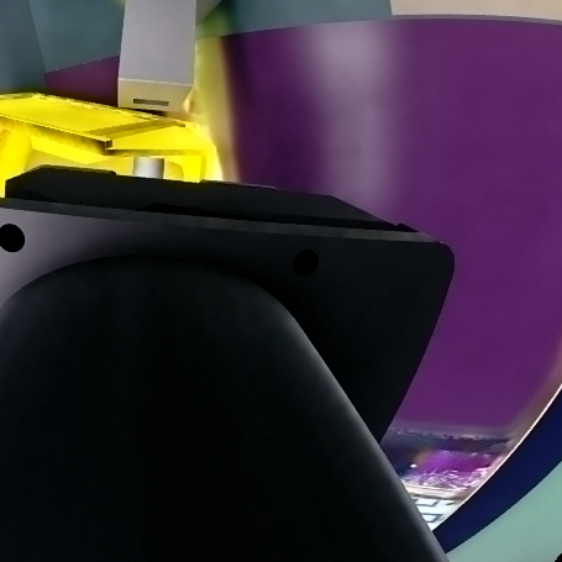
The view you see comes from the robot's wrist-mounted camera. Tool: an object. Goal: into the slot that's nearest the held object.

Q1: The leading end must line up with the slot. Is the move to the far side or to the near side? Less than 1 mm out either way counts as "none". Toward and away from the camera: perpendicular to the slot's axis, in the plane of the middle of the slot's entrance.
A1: near side
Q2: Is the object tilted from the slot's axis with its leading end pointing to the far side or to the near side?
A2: far side
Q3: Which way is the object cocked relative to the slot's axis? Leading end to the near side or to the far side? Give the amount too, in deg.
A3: far side, 7 degrees
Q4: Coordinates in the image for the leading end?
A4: [149, 158]
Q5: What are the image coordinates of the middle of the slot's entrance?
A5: [151, 102]
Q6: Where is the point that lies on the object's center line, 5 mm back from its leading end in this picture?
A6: [148, 170]
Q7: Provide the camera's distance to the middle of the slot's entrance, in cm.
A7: 16.1 cm
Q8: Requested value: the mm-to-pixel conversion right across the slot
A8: 2.4
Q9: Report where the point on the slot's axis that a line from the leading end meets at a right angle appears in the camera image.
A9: [148, 157]
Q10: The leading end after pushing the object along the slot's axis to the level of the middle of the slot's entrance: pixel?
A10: [152, 105]
